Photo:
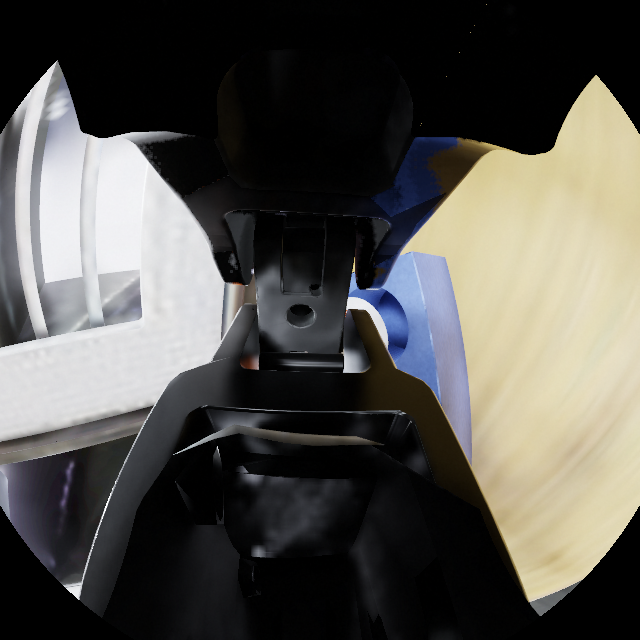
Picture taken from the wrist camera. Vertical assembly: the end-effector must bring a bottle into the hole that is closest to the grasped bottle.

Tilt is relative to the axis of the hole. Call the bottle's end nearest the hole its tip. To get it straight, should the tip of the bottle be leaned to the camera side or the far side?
Lean it 4° to the far side.
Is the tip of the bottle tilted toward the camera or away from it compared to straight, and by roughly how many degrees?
Toward the camera, 4°
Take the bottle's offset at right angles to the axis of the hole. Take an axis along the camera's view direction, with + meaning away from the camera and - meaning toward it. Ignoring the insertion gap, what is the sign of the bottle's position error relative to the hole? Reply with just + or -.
+
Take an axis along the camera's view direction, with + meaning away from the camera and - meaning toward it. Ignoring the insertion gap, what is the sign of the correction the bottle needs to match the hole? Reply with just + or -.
-
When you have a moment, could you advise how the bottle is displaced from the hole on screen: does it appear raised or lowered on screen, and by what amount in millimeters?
Lowered, 1.8 mm
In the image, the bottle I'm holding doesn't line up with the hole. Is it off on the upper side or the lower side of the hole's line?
lower
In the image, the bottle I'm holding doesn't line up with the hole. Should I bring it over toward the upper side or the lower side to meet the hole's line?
upper
